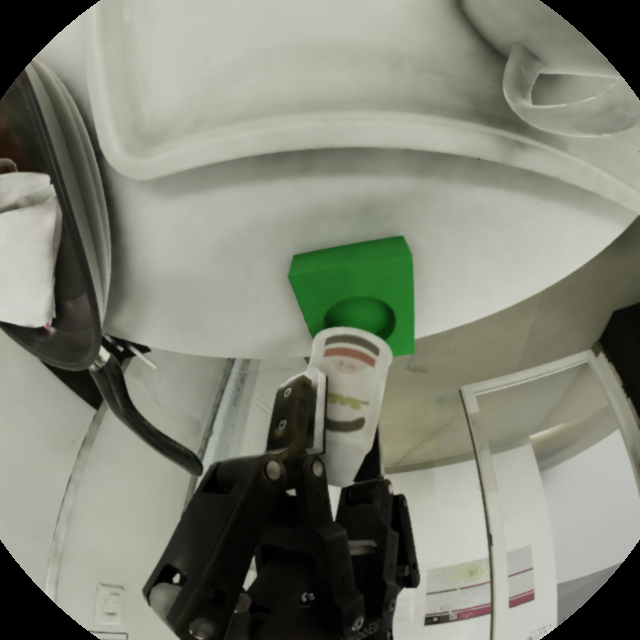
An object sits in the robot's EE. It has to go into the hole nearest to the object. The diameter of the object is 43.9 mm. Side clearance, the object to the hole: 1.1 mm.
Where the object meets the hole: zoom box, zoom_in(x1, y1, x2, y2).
zoom_in(230, 230, 500, 500)
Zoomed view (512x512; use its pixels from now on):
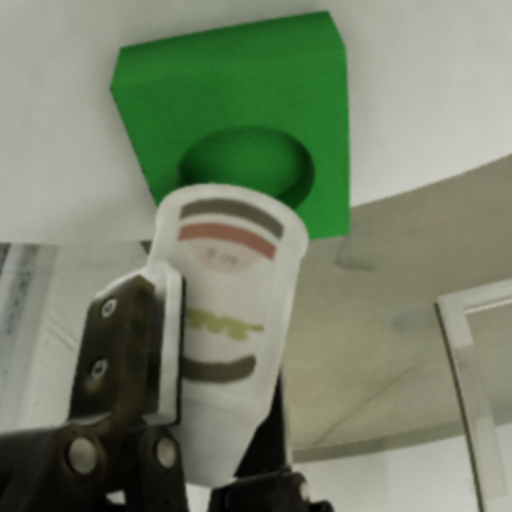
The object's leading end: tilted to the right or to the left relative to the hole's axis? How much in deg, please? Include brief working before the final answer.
Leading end at x=232, y=227
50 mm back along its center line: x=190, y=397
If it were straight, that would be at x=236, y=392
The difference has a component of 48.3 px to the left
At about 4.21 px/mm, that's 48.3 / 4.21 = 11.5 mm
Its rear end leans asin(11.5 / 50) = 13° that way, so its leading end points to the right
Final answer: 13° right
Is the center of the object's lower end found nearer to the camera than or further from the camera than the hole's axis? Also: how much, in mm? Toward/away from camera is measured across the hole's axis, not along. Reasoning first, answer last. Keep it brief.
Leading end at x=232, y=227, hole at x=245, y=180
Gap along the axis ≈ 24.1 mm
Pushed straight in, it lands at x=230, y=170
Its miss has a component of 11.3 px nearer to the camera
Scale that way ≈ 2.22 px/mm
Offset = 11.3 / 2.22 = 5.1 mm
Final answer: 5.1 mm nearer
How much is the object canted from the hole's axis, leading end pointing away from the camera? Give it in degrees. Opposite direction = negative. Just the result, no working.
-9
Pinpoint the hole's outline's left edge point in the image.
x=175, y=184
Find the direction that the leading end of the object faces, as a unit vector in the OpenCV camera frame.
[0.26, -0.78, 0.57]
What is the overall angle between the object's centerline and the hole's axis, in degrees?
16
